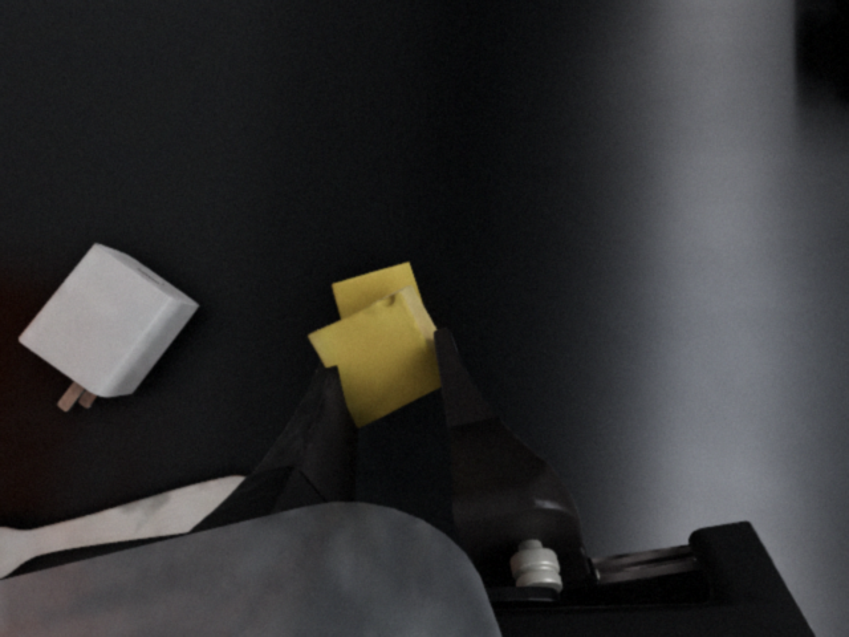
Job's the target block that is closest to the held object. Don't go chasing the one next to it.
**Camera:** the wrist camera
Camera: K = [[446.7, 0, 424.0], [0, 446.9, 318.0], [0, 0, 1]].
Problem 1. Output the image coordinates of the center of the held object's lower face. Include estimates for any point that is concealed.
(395, 342)
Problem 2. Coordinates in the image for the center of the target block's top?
(381, 311)
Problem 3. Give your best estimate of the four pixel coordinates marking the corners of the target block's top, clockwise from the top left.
(330, 282), (410, 261), (433, 339), (352, 362)
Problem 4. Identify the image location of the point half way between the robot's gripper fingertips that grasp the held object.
(391, 365)
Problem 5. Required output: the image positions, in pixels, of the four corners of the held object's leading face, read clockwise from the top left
(338, 324), (412, 283), (454, 361), (379, 399)
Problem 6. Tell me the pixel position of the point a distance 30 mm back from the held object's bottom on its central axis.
(380, 358)
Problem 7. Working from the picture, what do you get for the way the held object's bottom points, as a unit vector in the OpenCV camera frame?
[0.11, -0.12, 0.99]
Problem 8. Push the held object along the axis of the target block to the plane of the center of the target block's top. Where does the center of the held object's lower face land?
(396, 343)
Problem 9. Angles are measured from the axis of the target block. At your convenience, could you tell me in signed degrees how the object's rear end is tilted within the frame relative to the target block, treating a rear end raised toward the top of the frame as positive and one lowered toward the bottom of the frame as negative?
-12°
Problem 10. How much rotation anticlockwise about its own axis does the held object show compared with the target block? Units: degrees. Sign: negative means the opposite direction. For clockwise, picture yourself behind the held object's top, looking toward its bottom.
12
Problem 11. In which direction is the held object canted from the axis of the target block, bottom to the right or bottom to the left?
right
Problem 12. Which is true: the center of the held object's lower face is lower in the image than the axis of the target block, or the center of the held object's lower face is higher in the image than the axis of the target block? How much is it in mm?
lower, 13 mm
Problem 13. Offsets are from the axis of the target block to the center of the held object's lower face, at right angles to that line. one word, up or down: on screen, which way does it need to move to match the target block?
up
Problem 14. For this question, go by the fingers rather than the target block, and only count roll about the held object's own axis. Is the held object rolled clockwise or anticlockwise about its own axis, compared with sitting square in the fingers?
anticlockwise
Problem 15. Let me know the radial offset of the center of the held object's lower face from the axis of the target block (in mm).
15 mm
